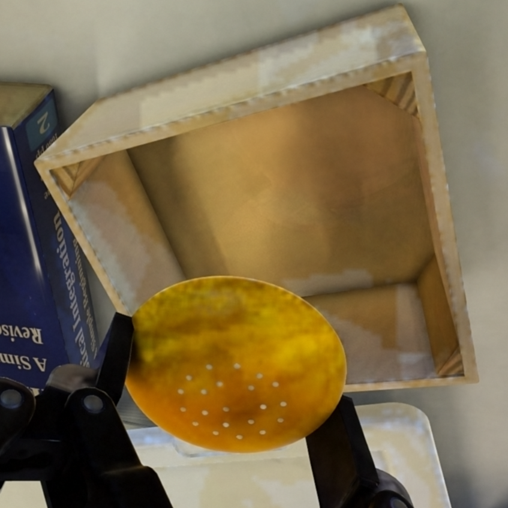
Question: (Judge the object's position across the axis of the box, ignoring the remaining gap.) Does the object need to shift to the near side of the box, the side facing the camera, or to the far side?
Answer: near
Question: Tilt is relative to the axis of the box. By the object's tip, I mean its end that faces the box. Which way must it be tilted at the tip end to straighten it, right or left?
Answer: right
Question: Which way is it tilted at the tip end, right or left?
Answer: left
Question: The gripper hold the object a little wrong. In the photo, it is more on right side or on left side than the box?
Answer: Left side
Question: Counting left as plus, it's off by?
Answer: 5 mm
